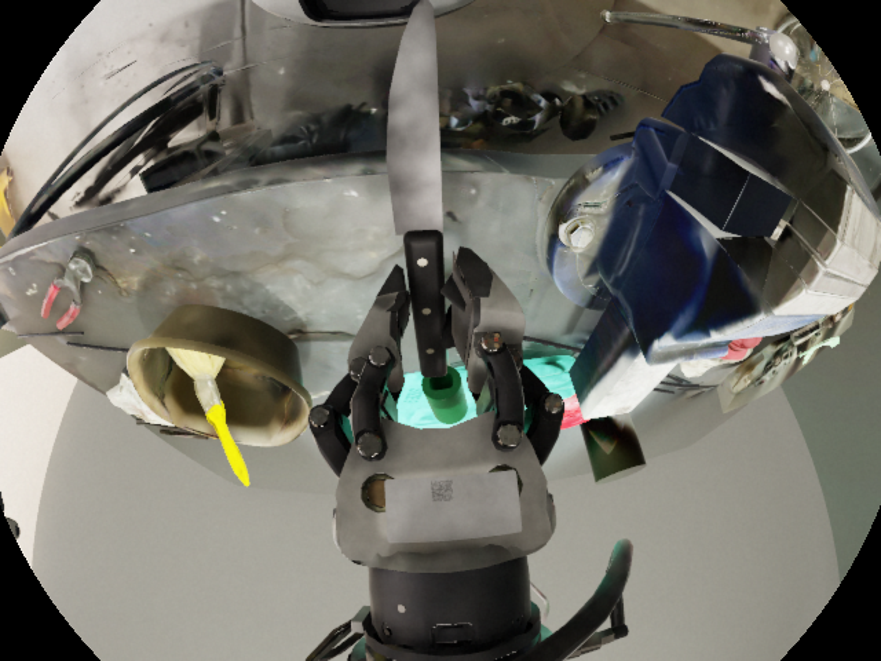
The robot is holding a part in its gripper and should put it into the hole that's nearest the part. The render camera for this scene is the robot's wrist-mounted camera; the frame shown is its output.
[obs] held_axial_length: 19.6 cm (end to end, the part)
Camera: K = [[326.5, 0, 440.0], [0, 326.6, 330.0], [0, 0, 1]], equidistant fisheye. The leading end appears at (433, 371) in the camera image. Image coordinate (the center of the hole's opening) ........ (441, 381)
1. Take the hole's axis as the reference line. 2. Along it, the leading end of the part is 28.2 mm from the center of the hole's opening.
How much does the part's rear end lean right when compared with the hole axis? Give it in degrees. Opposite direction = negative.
+9
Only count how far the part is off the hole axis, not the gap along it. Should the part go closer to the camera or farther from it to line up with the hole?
Farther
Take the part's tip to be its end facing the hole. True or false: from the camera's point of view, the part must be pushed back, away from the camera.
True
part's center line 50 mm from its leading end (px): (429, 319)
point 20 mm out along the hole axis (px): (436, 367)
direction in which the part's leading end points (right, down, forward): [0.03, 0.66, 0.75]
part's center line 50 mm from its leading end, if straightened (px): (416, 322)
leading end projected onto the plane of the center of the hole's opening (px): (441, 392)
